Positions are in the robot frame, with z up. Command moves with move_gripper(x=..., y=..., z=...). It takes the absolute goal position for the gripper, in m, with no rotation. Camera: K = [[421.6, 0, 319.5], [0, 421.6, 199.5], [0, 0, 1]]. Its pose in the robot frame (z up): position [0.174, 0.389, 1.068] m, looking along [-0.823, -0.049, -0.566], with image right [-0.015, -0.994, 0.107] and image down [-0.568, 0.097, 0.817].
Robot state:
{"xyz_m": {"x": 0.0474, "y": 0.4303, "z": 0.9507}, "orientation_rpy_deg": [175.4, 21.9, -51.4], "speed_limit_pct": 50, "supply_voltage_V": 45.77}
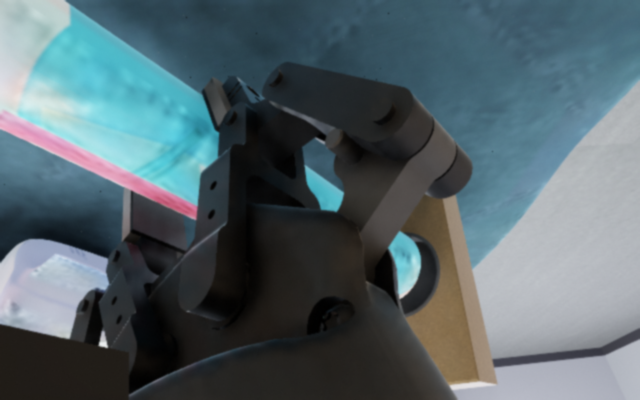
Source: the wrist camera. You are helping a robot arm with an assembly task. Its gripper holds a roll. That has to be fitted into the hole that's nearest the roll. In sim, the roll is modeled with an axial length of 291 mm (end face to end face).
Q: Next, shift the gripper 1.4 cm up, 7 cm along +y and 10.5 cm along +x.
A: move_gripper(x=0.1524, y=0.5003, z=0.9647)
